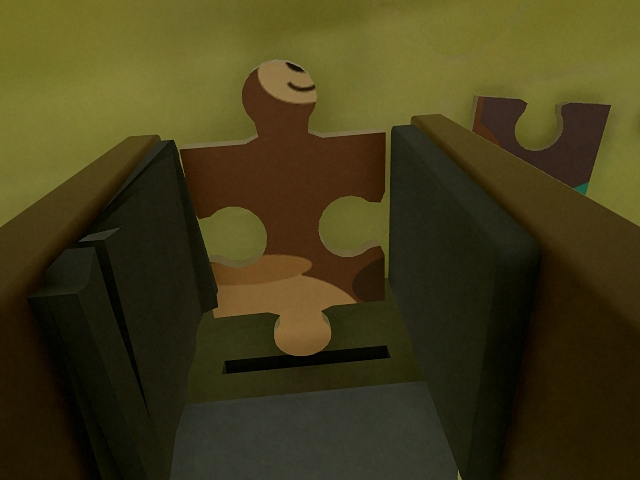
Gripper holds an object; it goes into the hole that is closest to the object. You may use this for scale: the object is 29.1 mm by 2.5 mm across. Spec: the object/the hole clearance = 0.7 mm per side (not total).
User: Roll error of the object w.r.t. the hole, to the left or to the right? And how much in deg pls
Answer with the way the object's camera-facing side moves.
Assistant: 1 degree right

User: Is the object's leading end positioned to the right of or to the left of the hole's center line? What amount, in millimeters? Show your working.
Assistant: Leading end at (304, 351), hole at (306, 359)
Gap along the axis ≈ 1.5 mm
Pushed straight in, it lands at (305, 358)
Its miss has a component of 0.9 px to the left
Scale that way ≈ 5.44 px/mm
Offset = 0.9 / 5.44 = 0.2 mm
So: 0.2 mm left

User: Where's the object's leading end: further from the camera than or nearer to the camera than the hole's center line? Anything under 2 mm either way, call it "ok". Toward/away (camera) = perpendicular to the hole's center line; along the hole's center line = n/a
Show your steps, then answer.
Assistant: Leading end at (304, 351), hole at (306, 359)
Gap along the axis ≈ 1.5 mm
Pushed straight in, it lands at (305, 358)
Its miss has a component of 1.1 px further from the camera
Scale that way ≈ 3.3 px/mm
Offset = 1.1 / 3.3 = 0.3 mm
So: ok

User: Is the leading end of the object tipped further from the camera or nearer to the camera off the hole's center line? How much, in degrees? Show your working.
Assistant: If it were straight, the object would be seen about 55° from end-on
It's seen about 49° from end-on
Its back end leans 55 - 49 = 6° nearer to the camera, so its leading end points further from the camera
So: 6 degrees further
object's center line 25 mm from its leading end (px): (292, 229)
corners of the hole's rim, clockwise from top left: (224, 360), (386, 345), (390, 357), (221, 374)
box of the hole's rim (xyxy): [221, 345, 390, 374]
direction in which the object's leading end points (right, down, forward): [0.06, 0.88, 0.46]
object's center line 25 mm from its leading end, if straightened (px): (291, 223)
